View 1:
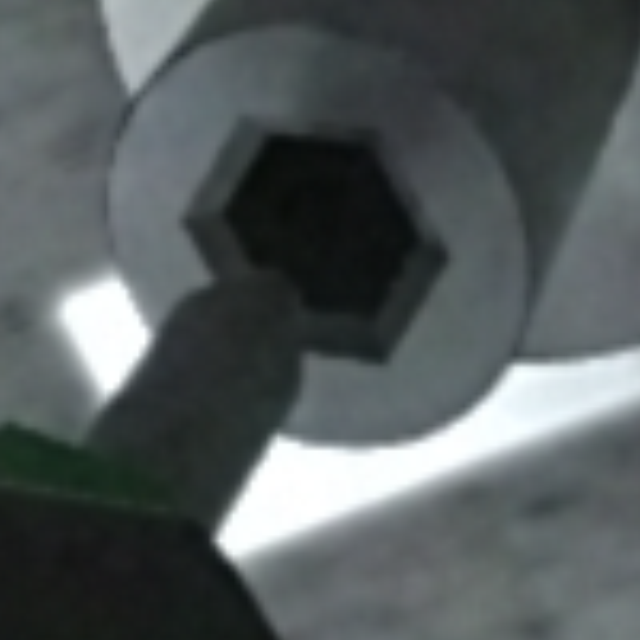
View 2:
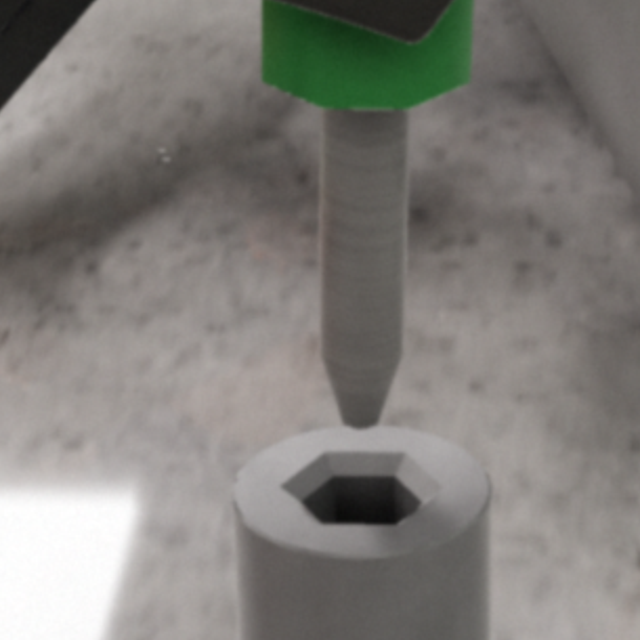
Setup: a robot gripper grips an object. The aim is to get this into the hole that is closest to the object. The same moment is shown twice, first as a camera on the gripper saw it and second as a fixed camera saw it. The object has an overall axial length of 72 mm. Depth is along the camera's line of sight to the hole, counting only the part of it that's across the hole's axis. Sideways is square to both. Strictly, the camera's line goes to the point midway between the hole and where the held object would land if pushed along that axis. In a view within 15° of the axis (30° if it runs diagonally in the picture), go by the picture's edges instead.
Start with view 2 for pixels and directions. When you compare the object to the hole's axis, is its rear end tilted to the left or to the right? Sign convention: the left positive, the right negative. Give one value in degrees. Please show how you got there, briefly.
Leading end at x=360, y=422
30 mm back along its center line: x=365, y=90
If it were straight, that would be at x=353, y=86
The difference has a component of 11.9 px to the right
At about 12.82 px/mm, that's 11.9 / 12.82 = 0.9 mm
Its rear end leans asin(0.9 / 30) = 2° that way, so its leading end points to the left
=> -2
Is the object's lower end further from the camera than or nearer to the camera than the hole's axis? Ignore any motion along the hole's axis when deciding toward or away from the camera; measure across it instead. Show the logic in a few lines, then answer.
View 2: leading end at x=360, y=422, hole at x=360, y=487
View 1: leading end at x=270, y=297, hole at x=314, y=238
Let g be the gap along the axis, d the offset away from view 2's camera, and s the offset to the right in view 2
s ≈ 0.1 mm
In view 2 it looks 5.5 mm out along the axis: 0.86 g + 0.51 d = 5.5
In view 1 it looks 3.4 mm out along the axis: 0.49 g + 0.78 d - 0.39 s = 3.4
Solving: g = 6.0 mm, d = 0.6 mm
=> further
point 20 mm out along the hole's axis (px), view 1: x=198, y=437
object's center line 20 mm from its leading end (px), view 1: x=145, y=493
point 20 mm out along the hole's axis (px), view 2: x=356, y=274
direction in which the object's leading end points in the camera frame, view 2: [0.01, 0.82, 0.58]
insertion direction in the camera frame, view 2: [0.04, 0.83, 0.55]
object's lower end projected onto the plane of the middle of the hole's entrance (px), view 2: x=361, y=483
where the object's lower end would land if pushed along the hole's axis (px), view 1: x=302, y=243
